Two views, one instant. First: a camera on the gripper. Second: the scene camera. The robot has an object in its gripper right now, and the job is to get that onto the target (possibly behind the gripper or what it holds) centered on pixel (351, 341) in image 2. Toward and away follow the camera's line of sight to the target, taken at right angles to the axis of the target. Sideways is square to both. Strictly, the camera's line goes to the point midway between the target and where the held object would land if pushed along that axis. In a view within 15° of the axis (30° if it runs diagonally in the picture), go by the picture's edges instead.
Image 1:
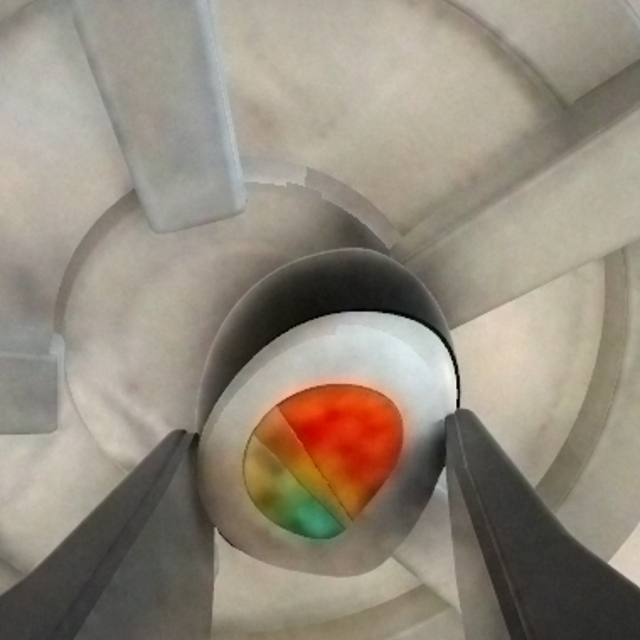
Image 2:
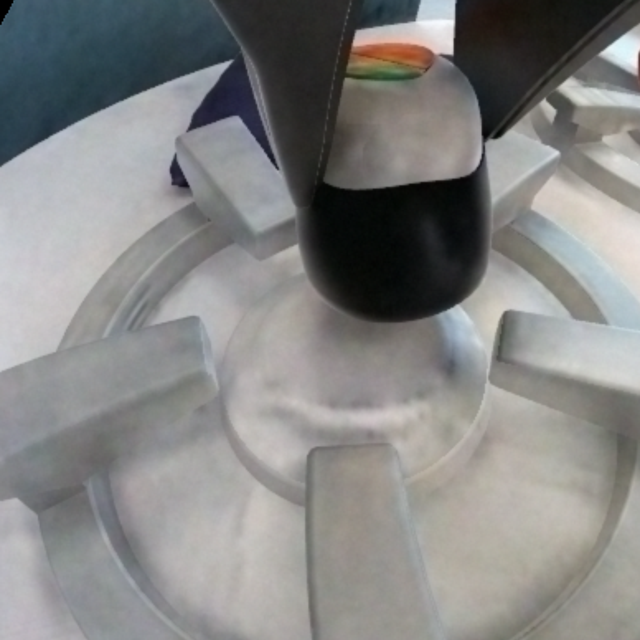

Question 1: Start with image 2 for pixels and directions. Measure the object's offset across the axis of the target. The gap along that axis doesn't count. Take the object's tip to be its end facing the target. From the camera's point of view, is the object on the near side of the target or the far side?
The far side.
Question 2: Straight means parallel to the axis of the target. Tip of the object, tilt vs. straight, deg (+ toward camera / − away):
4°
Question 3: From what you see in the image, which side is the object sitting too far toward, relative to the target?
The right
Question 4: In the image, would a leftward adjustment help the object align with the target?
Yes
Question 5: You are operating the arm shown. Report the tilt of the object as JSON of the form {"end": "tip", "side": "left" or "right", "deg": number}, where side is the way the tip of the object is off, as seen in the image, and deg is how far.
{"end": "tip", "side": "right", "deg": 4}
